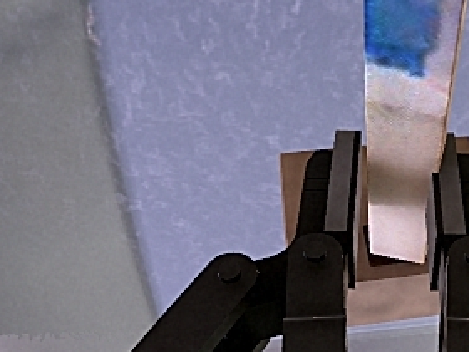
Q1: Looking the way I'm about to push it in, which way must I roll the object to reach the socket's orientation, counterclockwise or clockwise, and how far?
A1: Counterclockwise, 21°.
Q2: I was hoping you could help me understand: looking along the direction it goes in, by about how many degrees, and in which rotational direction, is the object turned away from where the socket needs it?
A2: 21° clockwise
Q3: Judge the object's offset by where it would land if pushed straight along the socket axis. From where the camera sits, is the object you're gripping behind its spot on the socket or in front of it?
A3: In front
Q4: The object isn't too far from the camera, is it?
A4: No, it isn't.
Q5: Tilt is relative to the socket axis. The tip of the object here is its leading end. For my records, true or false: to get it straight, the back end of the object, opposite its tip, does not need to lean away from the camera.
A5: False
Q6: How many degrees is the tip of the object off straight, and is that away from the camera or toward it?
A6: 14°, away from the camera
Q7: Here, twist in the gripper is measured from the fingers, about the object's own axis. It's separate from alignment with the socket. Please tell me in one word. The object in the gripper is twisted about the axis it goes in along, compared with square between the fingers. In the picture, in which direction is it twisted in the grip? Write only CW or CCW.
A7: CW
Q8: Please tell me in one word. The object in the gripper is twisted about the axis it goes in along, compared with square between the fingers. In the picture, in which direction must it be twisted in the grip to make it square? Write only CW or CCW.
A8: CCW
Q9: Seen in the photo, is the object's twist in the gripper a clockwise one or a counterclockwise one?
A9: It's a clockwise twist.
